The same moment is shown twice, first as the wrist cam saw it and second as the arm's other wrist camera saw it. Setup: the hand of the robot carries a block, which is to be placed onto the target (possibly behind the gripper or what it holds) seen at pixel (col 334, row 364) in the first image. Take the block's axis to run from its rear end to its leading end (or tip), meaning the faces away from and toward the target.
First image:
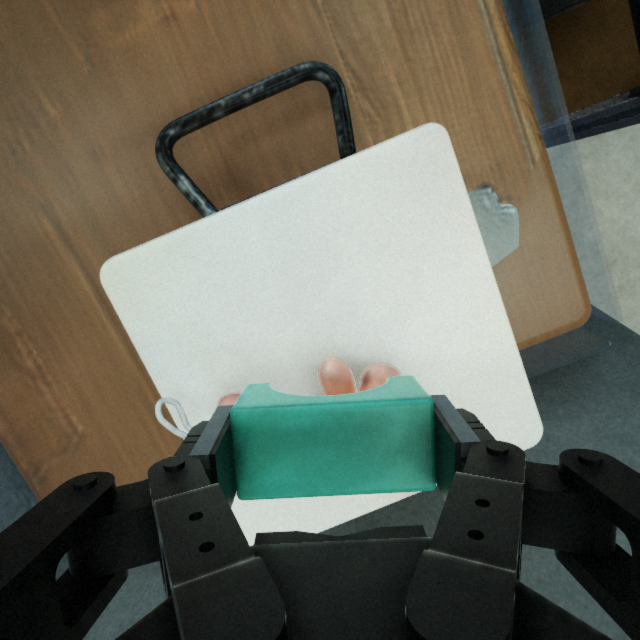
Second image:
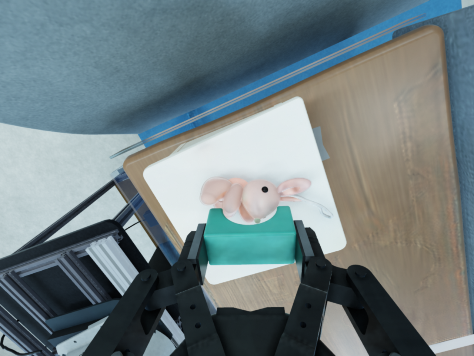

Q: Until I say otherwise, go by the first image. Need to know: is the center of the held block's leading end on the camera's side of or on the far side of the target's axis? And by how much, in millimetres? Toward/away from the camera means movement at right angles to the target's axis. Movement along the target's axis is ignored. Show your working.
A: The first image: leading end at [331, 417], target at [334, 364]
The second image: leading end at [250, 221], target at [247, 209]
Let g be the gap along the axis, d the offset away from the first image's camera, and s the offset to the right in the first image
s ≈ -3.0 mm
In the first image it looks 18.7 mm out along the axis: 0.33 g + 0.94 d + 0.02 s = 18.7
In the second image it looks 8.7 mm out along the axis: 0.51 g - 0.85 d + 0.1 s = 8.7
Solving: g = 32.1 mm, d = 8.7 mm
Final answer: far side, 8.7 mm

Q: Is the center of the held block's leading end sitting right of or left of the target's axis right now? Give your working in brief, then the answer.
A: Leading end at [331, 417], target at [334, 364]
Gap along the axis ≈ 32.0 mm
Pushed straight on, it lands at [328, 384]
Its miss has a component of 7.1 px left
Scale that way ≈ 2.36 px/mm
Offset = 7.1 / 2.36 = 3.0 mm
Final answer: left

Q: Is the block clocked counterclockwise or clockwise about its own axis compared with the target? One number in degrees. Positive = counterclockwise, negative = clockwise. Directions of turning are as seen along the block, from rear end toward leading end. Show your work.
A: Across its leading end, its midline runs from [248, 422] to [414, 413]
Matched to the target, that would run from [255, 448] to [409, 386]
So it's rolled about 19° clockwise
Final answer: -19

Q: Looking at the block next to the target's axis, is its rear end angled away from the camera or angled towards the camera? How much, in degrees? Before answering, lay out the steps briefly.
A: If it were straight, the block would be seen about 26° from end-on
It's seen about 19° from end-on
Its rear end leans 26 - 19 = 7° towards the camera, so its leading end points away from the camera
Final answer: towards, 7°
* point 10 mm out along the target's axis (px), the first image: [335, 372]
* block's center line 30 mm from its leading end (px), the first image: [334, 451]
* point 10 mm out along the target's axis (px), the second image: [247, 215]
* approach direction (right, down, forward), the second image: [0.05, -0.39, 0.92]
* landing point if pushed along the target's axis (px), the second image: [250, 201]

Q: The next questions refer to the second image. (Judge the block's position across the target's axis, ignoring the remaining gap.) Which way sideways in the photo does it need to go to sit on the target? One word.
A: left

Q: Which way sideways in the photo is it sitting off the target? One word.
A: right
